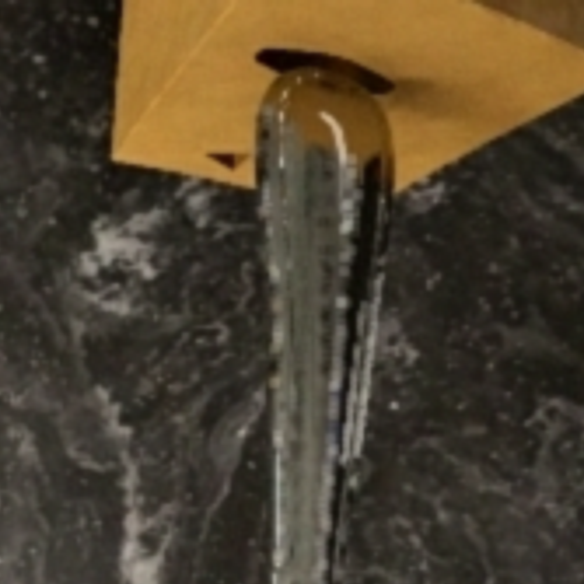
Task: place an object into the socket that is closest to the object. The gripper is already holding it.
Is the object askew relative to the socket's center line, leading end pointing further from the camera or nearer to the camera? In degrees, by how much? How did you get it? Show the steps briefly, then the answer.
If it were straight, the object would be seen about 60° from end-on
It's seen about 55° from end-on
Its tail end leans 60 - 55 = 5° nearer to the camera, so its leading end points further from the camera
Answer: Further, 5°

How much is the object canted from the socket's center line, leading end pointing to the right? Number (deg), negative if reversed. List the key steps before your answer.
Leading end at (326, 74)
50 mm back along its center line: (320, 345)
If it were straight, that would be at (313, 353)
The difference has a component of 6.8 px to the right
At about 6.88 px/mm, that's 6.8 / 6.88 = 1.0 mm
Its tail end leans asin(1.0 / 50) = 1° that way, so its leading end points to the left
Answer: -1
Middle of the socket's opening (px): (325, 71)
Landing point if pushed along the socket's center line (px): (326, 71)
